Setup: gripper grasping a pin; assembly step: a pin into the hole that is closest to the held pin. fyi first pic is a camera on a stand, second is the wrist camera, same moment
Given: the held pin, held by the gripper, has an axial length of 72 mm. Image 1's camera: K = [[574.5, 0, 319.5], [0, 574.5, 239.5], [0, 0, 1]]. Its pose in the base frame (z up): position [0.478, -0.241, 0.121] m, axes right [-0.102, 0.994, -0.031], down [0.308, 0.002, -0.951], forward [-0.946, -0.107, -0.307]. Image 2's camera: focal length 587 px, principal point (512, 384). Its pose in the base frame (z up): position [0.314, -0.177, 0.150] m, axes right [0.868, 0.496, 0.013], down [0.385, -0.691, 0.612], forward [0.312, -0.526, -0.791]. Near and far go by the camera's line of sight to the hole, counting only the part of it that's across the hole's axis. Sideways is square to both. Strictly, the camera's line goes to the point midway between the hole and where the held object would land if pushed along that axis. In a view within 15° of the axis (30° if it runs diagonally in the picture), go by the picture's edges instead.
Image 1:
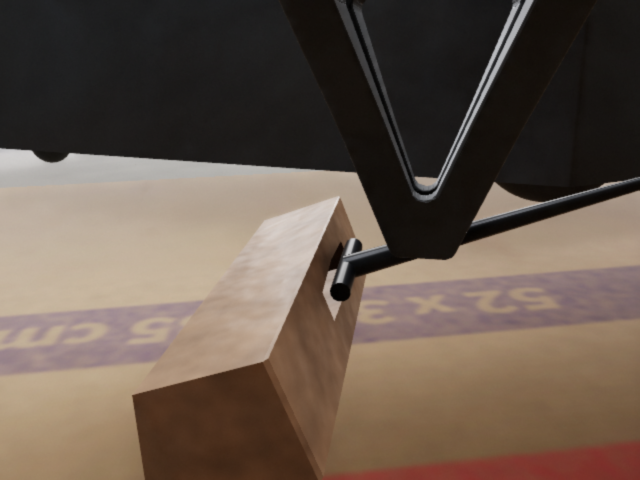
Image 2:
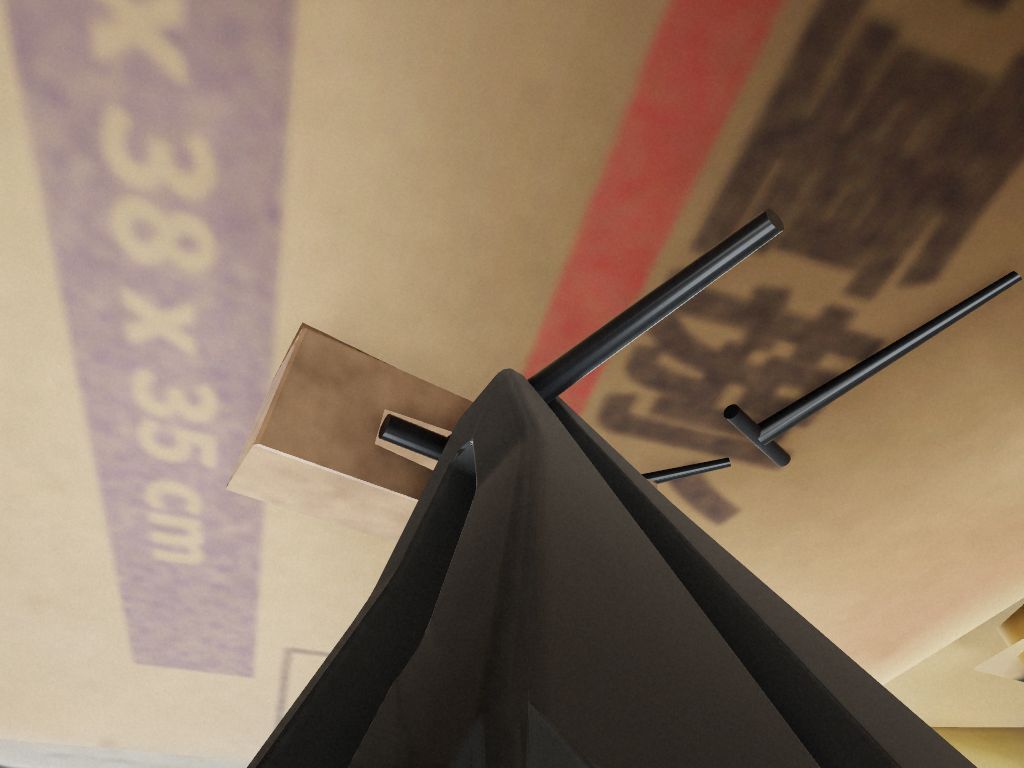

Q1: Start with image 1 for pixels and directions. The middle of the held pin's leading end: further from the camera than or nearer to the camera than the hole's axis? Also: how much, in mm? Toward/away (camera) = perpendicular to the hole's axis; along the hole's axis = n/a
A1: Further, 1.1 mm
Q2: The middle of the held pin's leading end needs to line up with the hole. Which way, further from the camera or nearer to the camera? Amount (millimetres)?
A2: Nearer, 1.1 mm
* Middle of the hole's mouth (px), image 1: (337, 277)
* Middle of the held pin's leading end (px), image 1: (338, 269)
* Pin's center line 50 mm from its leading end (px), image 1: (543, 211)
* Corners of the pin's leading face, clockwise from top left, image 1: (342, 241), (348, 255), (333, 303), (327, 286)
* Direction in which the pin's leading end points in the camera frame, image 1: [-0.92, 0.28, 0.27]
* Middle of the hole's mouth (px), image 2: (454, 455)
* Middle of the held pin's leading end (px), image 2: (446, 457)
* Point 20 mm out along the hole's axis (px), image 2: (509, 416)
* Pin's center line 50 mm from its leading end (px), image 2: (624, 328)
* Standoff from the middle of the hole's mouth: 0.4 mm
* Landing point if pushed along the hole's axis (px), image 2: (445, 458)
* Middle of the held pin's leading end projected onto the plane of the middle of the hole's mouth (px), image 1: (337, 270)
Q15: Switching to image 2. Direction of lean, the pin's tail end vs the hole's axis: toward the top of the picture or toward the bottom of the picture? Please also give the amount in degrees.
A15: Up, 0.1°
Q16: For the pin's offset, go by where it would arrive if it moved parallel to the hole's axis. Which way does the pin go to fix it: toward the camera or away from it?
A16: Away from the camera, 2.0 mm.
